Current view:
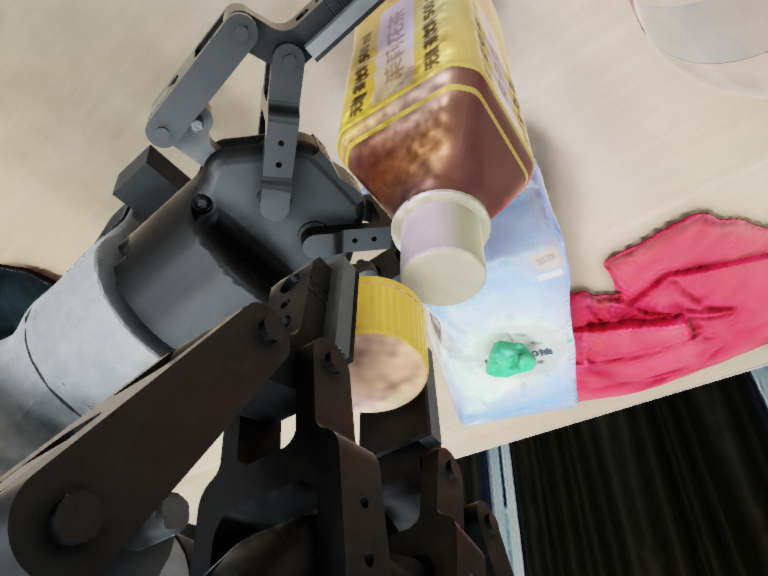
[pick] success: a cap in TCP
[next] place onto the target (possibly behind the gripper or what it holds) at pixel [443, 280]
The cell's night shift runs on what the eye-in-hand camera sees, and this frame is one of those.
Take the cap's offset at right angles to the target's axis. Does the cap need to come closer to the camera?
Yes.
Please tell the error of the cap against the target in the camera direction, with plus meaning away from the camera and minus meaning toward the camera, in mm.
+5.1 mm
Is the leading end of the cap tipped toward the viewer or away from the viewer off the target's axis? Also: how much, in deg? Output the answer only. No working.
away, 9.7°
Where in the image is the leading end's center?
(370, 319)
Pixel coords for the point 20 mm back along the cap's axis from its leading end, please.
(368, 370)
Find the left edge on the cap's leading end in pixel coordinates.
(314, 320)
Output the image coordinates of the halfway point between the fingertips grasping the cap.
(360, 331)
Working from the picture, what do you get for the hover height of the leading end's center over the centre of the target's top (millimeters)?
10.9 mm
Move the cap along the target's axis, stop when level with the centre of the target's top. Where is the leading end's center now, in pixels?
(371, 291)
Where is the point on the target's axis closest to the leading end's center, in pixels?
(444, 308)
